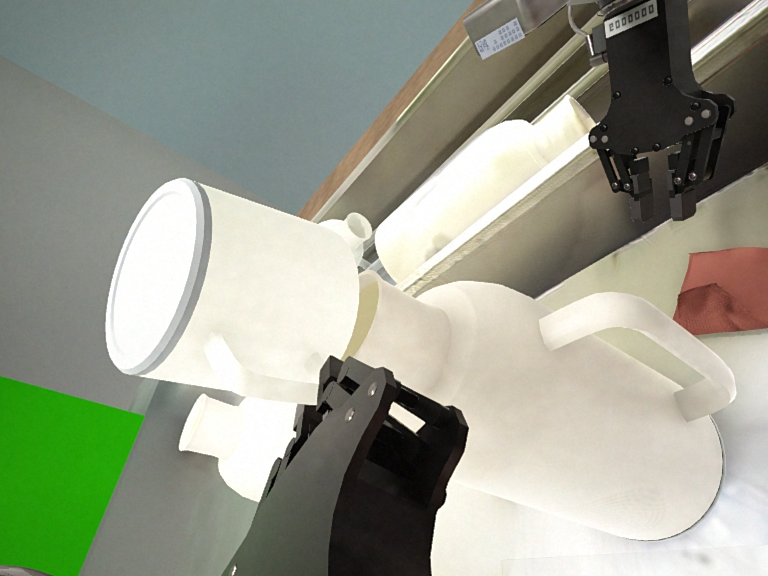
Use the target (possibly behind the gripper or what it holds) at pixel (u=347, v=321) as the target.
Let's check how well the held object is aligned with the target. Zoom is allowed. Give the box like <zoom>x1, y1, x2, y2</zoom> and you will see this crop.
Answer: <zoom>160, 60, 530, 430</zoom>
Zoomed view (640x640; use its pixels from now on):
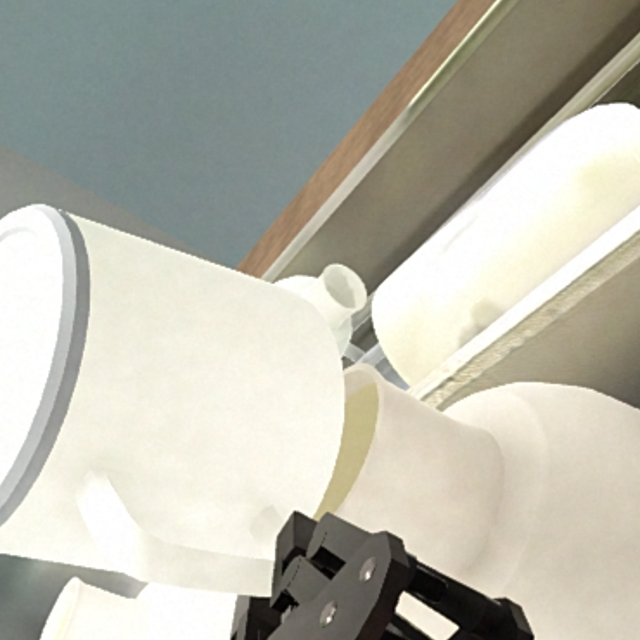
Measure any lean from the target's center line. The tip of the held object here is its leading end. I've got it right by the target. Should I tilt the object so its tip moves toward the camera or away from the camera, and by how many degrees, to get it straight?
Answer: Tip toward the camera, 20°
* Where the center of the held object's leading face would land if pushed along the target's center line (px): (314, 466)
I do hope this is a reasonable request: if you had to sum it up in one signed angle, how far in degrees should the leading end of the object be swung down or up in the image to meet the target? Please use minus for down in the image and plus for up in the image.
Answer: -8°
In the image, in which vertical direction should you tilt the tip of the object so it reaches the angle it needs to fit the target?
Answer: Down
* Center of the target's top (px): (324, 451)
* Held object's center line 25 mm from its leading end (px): (163, 413)
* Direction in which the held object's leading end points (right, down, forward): [0.65, 0.24, 0.72]
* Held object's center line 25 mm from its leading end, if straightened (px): (157, 397)
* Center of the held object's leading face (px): (235, 431)
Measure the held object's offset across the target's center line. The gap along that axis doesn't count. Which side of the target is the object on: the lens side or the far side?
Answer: the far side
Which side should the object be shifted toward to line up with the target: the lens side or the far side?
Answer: the lens side
